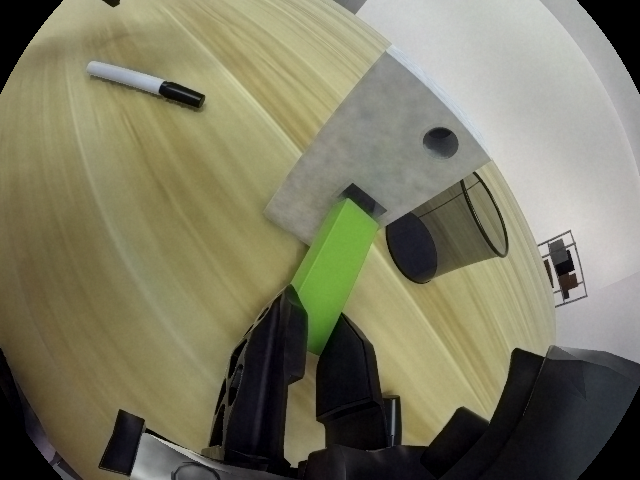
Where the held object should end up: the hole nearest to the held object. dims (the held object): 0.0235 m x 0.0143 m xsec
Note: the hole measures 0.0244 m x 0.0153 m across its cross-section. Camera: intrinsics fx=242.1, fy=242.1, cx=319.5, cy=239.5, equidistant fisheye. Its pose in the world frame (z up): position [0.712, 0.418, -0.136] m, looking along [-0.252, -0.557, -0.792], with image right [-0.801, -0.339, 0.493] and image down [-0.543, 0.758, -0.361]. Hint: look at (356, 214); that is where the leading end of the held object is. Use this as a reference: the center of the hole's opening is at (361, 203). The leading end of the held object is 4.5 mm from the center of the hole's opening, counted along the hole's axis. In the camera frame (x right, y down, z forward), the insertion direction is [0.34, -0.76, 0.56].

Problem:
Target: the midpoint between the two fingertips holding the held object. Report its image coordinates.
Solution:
(312, 299)
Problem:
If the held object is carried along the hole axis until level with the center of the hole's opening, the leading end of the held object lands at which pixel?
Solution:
(358, 209)
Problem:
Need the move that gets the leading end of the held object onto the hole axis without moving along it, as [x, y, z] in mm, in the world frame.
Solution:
[1.2, 0.0, 4.6]
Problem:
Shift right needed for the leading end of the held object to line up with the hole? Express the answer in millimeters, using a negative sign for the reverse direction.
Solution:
0.9
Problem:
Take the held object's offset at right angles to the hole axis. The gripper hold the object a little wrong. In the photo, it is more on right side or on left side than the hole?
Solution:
Left side
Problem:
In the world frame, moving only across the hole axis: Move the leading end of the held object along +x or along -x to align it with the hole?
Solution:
+x
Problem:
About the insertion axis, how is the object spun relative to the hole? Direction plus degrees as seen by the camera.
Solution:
CW 5.6°
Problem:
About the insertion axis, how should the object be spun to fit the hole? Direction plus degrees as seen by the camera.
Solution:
CCW 5.6°
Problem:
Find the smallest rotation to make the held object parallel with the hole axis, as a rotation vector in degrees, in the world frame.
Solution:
[11, 0, 1]
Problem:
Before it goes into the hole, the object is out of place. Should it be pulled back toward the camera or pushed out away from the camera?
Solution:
Pulled back
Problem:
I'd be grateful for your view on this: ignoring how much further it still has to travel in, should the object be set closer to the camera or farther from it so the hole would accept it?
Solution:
closer
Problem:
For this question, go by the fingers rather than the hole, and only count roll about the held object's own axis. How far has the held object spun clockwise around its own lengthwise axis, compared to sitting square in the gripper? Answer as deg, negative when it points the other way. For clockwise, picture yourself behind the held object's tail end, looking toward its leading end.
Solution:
1.6
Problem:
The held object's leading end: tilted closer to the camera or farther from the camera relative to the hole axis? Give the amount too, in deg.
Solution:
Closer, 9.5 degrees
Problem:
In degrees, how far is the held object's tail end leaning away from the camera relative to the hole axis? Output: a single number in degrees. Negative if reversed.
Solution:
9.5
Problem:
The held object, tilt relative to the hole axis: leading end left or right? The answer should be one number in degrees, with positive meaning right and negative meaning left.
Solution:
5.1
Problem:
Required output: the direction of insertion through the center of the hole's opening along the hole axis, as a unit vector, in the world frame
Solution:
[0.00, -1.00, 0.00]
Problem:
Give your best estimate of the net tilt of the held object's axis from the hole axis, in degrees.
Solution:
10.8 degrees
